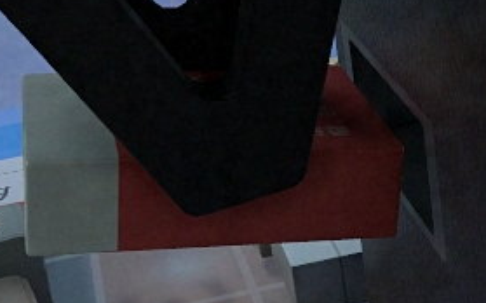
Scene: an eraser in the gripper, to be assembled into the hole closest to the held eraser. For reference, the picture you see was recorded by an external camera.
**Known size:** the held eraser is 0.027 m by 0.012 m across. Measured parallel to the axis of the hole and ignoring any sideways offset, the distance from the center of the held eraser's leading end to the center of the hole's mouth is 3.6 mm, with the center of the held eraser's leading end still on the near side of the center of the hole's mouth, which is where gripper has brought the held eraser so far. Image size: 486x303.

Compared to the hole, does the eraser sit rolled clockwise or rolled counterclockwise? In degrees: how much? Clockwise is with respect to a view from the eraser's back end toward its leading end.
0°
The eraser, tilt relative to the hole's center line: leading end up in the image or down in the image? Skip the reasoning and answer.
down
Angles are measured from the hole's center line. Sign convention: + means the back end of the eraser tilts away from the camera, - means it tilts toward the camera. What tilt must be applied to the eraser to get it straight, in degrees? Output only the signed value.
+5
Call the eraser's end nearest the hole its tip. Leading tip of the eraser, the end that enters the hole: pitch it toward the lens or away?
Toward the lens
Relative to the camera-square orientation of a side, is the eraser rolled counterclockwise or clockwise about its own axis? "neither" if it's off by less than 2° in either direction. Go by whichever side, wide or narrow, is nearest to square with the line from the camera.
clockwise
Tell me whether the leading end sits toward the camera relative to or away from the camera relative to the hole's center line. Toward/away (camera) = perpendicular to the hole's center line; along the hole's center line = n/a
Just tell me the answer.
toward
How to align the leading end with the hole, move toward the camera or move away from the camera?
away
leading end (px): [367, 144]
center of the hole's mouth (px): [387, 129]
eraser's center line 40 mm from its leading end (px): [56, 156]
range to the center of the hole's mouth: 15.1 cm
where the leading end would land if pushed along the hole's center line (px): [394, 138]
